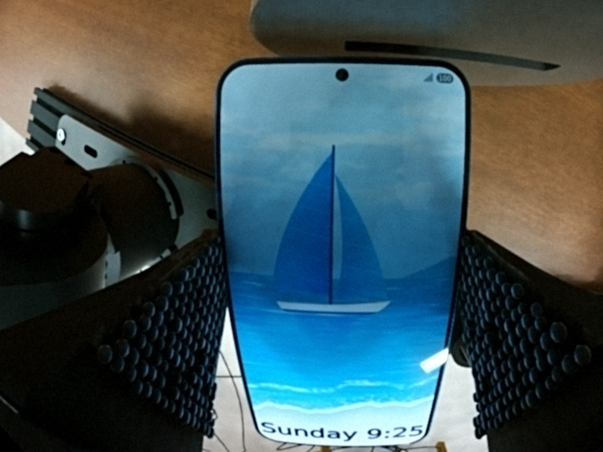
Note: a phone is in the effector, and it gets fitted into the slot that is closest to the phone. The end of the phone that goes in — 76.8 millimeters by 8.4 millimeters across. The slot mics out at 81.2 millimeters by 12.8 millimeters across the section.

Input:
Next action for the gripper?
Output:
Shift the phone 0.037 m right and 0.019 m away from the camera. Then guide it straight in.
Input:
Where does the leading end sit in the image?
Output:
(346, 57)
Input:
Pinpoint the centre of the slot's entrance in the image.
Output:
(461, 55)
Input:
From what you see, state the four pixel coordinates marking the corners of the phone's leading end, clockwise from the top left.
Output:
(238, 54), (456, 60), (447, 66), (247, 60)
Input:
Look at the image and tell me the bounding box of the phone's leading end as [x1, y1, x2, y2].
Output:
[238, 54, 456, 66]
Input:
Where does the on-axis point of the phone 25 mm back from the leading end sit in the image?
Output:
(343, 142)
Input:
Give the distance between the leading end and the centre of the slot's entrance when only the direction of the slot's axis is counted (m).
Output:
0.007 m
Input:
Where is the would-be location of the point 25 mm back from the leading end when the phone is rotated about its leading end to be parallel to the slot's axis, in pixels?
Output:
(342, 142)
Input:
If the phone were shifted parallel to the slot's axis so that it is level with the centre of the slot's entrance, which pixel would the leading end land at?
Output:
(347, 35)
